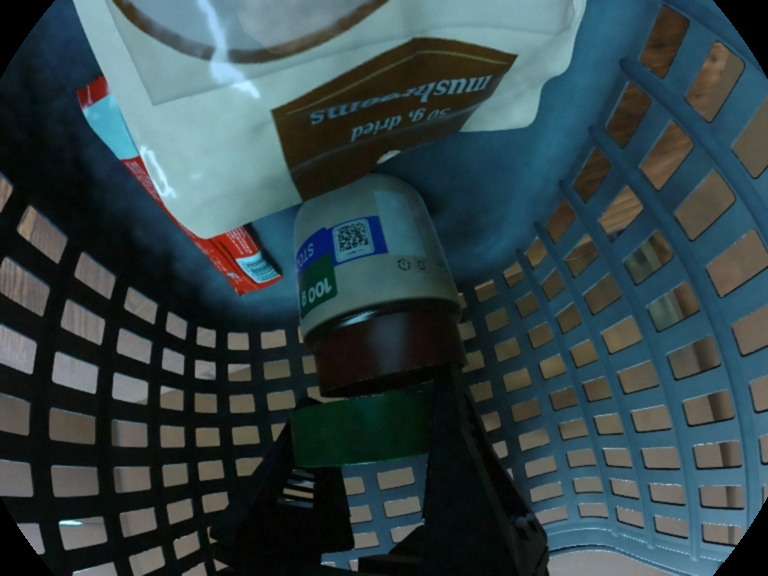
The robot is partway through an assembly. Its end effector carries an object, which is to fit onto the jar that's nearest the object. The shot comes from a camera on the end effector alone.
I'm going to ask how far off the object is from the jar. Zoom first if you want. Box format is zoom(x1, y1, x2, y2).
zoom(190, 200, 530, 540)
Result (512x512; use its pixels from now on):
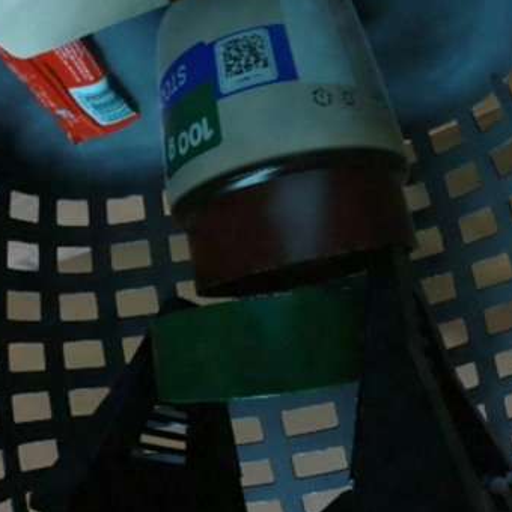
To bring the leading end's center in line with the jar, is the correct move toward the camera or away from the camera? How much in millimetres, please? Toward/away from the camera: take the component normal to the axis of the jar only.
Hard to tell from this view: probably between 11.0 mm toward and 3.0 mm away. I'd look again from closer, or from another side.
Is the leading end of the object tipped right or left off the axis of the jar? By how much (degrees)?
Right, 4°
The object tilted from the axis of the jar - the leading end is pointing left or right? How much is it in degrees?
Right, 4°
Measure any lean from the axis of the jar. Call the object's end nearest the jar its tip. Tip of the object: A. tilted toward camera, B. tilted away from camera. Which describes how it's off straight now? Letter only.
B
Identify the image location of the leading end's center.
[276, 316]
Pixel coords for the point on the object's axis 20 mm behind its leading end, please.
[286, 388]
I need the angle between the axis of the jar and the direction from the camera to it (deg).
83°
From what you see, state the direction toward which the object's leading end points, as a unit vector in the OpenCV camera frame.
[-0.14, -0.85, 0.51]
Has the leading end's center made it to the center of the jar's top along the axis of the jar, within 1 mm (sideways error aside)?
No
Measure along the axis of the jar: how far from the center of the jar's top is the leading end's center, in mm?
8.5 mm
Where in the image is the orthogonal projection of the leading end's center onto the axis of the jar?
[316, 307]
